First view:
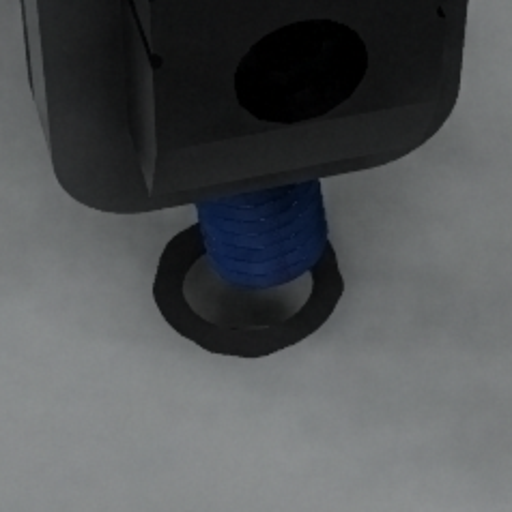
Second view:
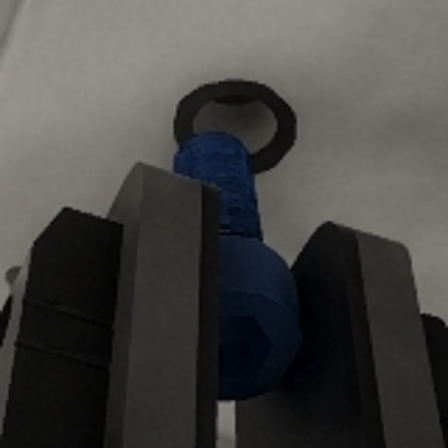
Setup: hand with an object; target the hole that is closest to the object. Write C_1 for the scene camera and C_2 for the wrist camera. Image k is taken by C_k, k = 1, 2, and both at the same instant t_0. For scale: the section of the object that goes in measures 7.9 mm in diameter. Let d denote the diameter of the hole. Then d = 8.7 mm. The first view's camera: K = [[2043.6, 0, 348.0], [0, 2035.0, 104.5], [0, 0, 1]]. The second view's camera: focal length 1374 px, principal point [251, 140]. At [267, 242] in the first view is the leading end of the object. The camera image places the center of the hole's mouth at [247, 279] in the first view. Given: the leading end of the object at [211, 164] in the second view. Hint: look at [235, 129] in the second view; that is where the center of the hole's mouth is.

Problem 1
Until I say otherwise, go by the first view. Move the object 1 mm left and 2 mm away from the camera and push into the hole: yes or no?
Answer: No. Tilt the object's back end 6° right, pivoting on its leading end. Then make that move, and push it straight in.
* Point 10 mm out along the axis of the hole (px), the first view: [242, 176]
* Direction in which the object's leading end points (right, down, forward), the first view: [0.11, 0.70, 0.70]
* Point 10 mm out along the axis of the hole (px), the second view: [236, 191]
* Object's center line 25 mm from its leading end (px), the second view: [228, 327]
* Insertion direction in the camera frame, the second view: [-0.03, -0.62, 0.79]
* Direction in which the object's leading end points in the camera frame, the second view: [-0.08, -0.54, 0.84]
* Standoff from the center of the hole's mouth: 6 mm
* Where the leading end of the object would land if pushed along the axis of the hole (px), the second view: [211, 129]
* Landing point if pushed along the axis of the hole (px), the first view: [270, 300]
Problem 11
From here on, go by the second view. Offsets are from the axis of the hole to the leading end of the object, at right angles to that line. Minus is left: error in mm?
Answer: -2 mm
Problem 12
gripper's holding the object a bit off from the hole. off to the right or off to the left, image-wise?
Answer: to the left
